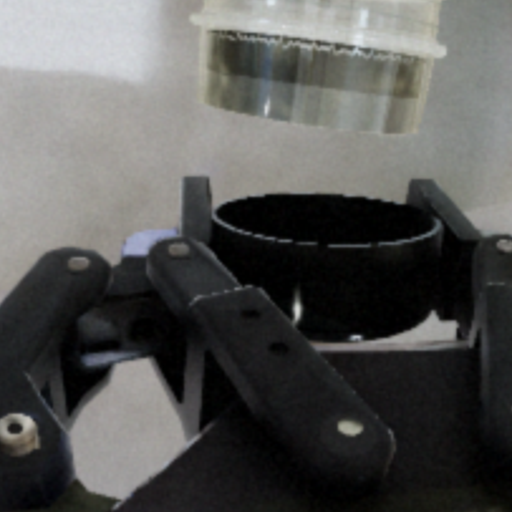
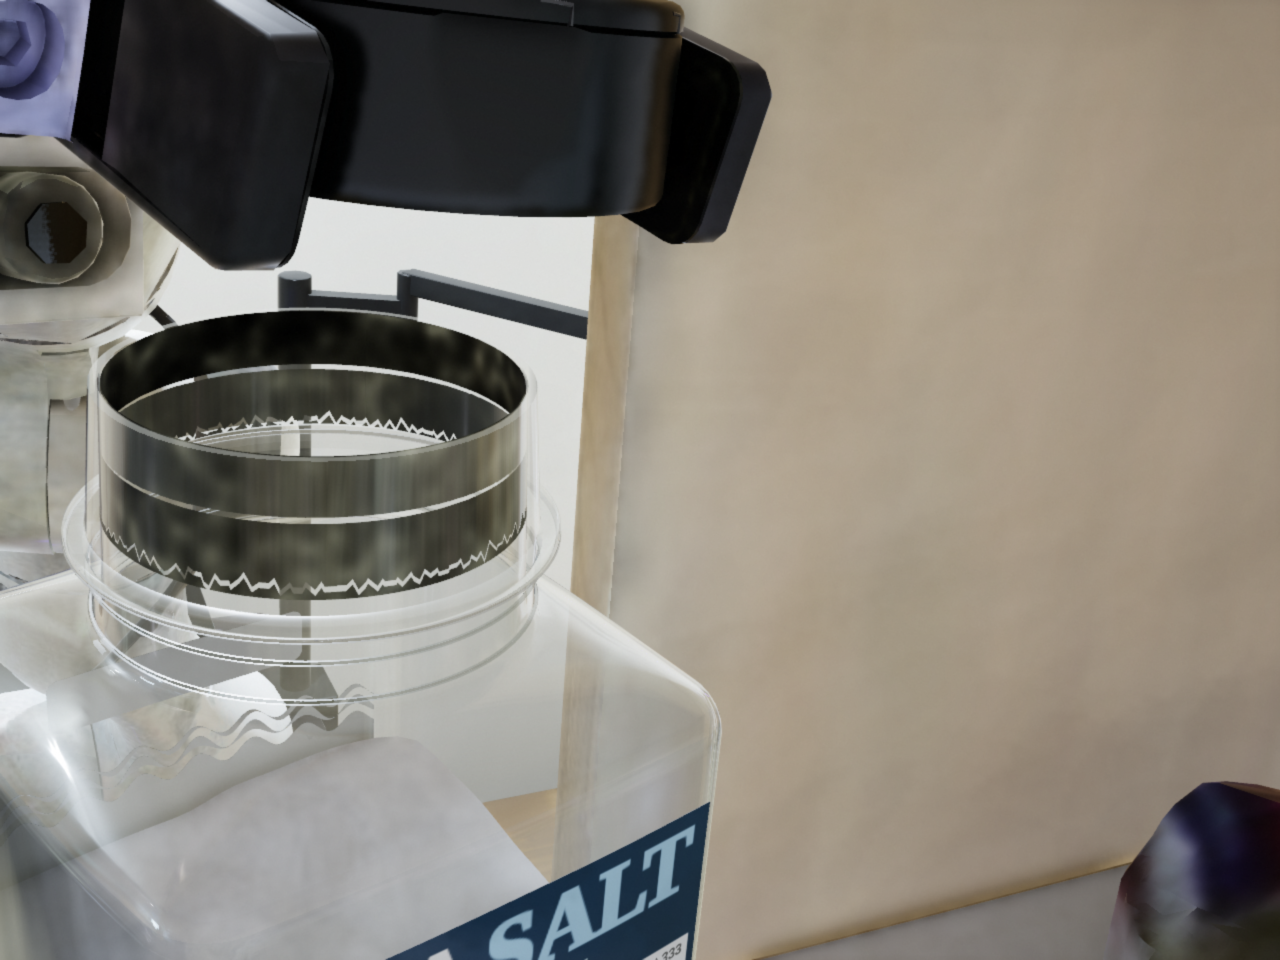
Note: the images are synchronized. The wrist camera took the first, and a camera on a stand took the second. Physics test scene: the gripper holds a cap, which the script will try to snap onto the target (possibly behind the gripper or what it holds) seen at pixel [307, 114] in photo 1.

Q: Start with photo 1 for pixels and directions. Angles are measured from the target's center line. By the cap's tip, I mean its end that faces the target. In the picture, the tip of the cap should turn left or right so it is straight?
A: right
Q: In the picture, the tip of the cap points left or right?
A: left
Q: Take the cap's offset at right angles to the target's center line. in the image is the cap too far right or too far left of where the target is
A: too far right
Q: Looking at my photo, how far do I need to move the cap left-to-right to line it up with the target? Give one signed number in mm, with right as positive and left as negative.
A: -7.5 mm
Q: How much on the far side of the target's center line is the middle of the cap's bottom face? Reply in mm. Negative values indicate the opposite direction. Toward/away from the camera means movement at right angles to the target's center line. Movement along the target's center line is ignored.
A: 6.0
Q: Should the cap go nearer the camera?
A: Yes
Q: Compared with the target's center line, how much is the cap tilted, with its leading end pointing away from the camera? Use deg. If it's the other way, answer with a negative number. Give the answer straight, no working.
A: 1.1
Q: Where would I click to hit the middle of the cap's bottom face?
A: (326, 214)
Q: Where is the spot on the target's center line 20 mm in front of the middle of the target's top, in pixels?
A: (294, 203)
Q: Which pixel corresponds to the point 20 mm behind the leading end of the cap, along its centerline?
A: (319, 296)
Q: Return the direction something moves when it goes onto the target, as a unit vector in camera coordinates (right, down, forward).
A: [0.11, -0.98, -0.13]
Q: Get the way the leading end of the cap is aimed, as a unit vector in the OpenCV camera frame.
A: [0.02, -1.00, -0.08]
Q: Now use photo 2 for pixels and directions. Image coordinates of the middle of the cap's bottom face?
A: (408, 170)
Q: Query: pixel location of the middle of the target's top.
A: (318, 374)
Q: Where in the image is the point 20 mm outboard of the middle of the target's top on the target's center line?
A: (317, 196)
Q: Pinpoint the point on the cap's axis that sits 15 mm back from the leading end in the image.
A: (419, 25)
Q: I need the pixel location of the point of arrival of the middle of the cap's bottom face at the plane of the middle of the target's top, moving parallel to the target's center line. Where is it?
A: (404, 370)
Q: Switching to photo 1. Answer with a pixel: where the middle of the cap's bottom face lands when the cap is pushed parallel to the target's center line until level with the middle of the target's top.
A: (341, 117)
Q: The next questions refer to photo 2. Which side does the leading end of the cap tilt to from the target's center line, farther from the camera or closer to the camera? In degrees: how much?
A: closer, 5.4 deg
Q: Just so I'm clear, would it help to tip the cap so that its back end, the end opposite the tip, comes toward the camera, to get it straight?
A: Yes
